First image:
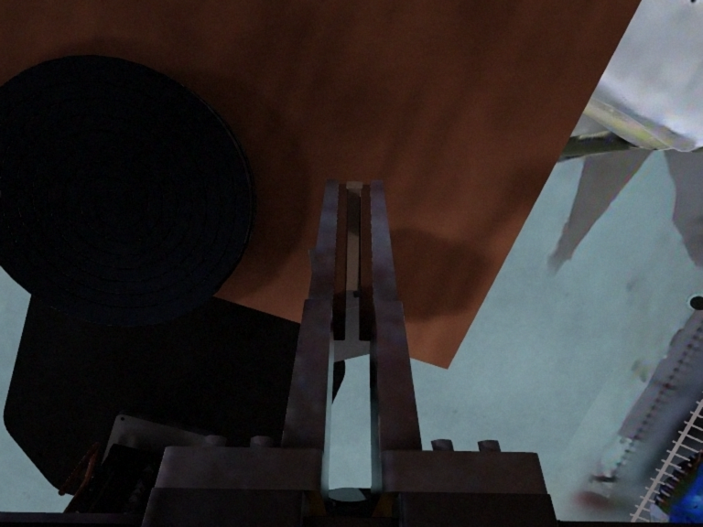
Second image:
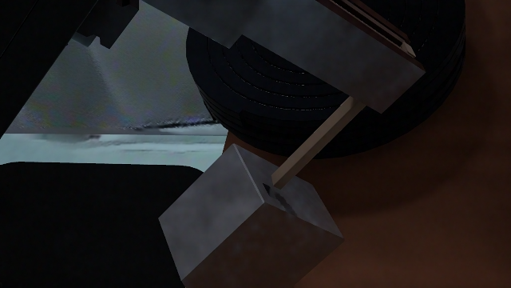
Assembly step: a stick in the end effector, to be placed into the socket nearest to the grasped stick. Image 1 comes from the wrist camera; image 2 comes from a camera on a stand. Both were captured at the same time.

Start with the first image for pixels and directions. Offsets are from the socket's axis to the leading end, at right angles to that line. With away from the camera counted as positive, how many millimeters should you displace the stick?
-2.2 mm
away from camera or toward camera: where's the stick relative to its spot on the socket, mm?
away from camera, 2.2 mm
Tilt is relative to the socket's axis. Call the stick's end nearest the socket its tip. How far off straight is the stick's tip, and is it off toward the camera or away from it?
9°, away from the camera
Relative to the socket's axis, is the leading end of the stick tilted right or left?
left
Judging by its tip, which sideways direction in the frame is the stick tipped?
Left
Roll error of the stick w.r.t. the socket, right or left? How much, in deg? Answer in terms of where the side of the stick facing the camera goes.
13° left
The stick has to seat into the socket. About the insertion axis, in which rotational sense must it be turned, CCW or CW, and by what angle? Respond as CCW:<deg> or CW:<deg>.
CCW:13
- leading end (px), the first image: (351, 287)
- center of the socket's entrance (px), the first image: (360, 293)
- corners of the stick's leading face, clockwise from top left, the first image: (346, 284), (357, 284), (357, 290), (345, 290)
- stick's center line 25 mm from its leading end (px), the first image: (352, 249)
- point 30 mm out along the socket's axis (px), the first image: (350, 239)
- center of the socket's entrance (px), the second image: (269, 191)
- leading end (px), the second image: (276, 182)
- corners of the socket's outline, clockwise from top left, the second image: (262, 182), (270, 186), (277, 200), (269, 196)
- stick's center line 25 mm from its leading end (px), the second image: (330, 127)
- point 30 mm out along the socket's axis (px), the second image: (342, 122)
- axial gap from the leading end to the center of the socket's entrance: 2.2 mm
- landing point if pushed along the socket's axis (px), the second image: (271, 187)
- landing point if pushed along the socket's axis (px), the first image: (352, 290)
